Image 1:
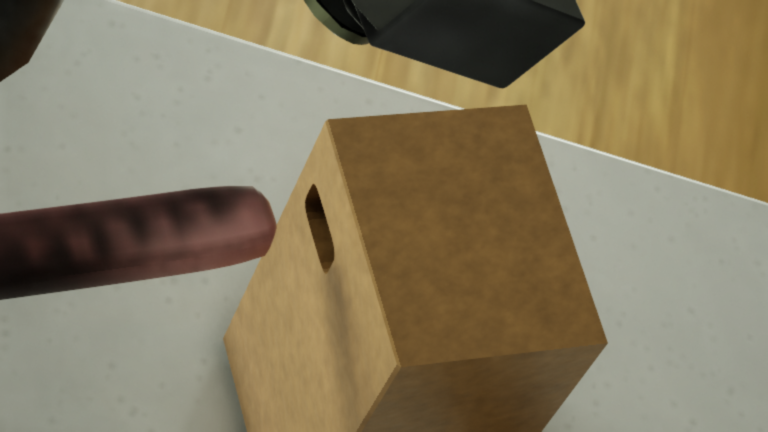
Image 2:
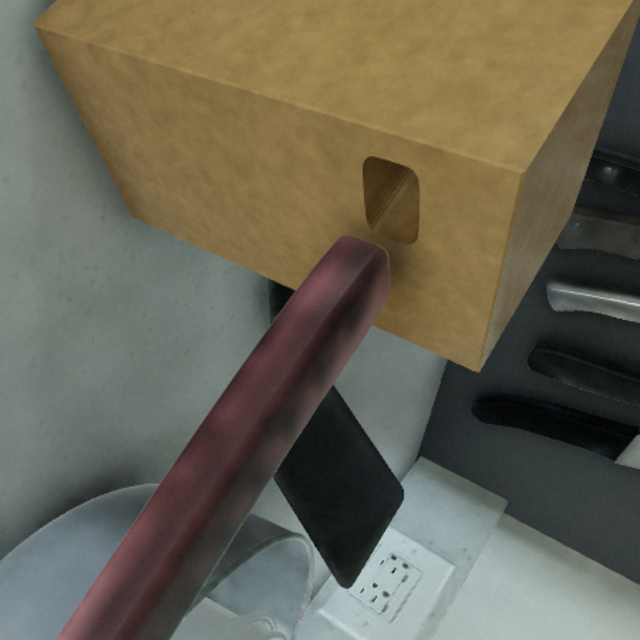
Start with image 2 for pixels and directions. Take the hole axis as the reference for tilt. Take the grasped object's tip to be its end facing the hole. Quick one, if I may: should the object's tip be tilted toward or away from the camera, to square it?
Away
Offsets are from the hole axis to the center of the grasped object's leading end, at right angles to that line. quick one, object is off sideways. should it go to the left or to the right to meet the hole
to the left
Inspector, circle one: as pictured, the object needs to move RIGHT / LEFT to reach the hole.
Left
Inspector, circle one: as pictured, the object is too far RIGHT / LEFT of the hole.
Right
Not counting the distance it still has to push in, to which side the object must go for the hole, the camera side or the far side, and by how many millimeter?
To the far side, 3.3 mm.
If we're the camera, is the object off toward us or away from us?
toward us
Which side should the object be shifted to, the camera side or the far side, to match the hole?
The far side, 3.3 mm.
